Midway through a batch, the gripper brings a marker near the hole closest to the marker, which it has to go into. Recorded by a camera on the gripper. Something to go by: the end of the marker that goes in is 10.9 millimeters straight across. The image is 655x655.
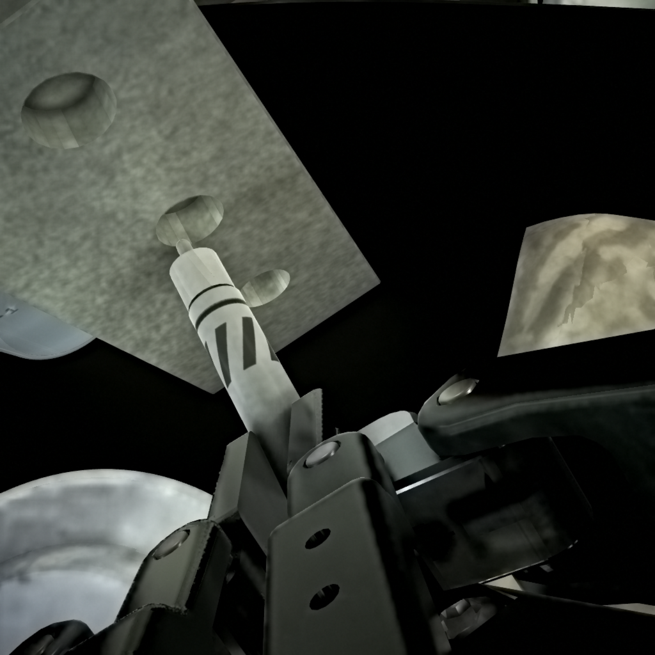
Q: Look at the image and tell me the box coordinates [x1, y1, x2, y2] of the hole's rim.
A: [156, 195, 223, 246]
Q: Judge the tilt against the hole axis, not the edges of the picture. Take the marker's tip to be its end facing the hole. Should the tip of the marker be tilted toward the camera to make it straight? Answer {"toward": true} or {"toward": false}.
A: {"toward": true}
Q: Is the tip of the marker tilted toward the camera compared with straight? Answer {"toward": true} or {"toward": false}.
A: {"toward": false}
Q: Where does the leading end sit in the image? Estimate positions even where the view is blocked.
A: (180, 241)
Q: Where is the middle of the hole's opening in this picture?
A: (190, 221)
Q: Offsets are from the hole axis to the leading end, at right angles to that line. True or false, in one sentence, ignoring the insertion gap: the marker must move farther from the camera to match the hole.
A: False, it must not move farther from the camera.
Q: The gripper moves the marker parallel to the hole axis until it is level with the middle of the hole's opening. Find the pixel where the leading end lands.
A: (176, 233)
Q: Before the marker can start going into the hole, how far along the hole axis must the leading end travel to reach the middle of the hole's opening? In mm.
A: 2.4 mm
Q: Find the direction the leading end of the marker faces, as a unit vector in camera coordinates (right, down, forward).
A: [-0.47, -0.76, 0.44]
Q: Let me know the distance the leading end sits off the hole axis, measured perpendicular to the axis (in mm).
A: 4.2 mm
